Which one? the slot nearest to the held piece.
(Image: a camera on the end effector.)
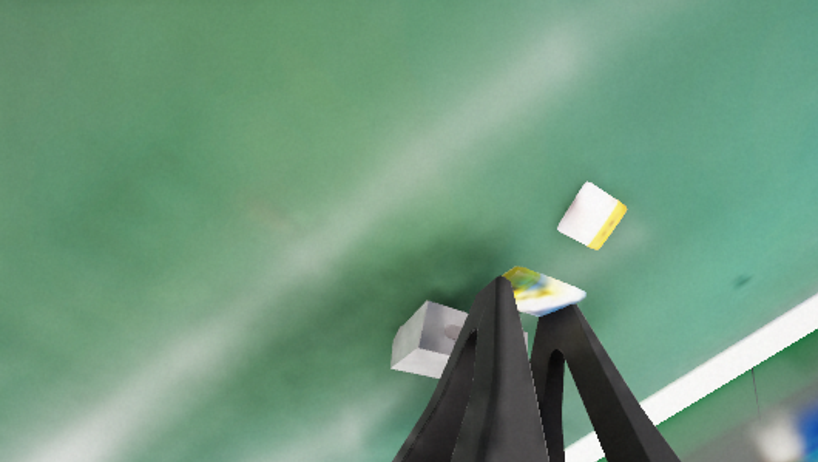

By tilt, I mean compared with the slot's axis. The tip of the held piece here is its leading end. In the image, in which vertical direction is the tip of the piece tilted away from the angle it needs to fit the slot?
Up
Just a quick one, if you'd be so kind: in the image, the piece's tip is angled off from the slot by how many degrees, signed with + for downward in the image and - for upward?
-3°
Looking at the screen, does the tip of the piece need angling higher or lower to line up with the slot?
Lower
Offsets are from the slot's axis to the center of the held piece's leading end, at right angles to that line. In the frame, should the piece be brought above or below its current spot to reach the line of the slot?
Below
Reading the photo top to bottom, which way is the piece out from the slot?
Toward the top
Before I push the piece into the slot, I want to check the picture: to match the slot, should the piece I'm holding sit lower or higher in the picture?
lower
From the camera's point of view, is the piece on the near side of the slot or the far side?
The far side.
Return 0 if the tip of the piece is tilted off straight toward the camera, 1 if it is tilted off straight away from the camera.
1
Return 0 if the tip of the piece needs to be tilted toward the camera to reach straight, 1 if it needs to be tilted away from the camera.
0
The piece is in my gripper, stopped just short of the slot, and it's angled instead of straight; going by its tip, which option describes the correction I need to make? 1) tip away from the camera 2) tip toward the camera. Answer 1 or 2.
2
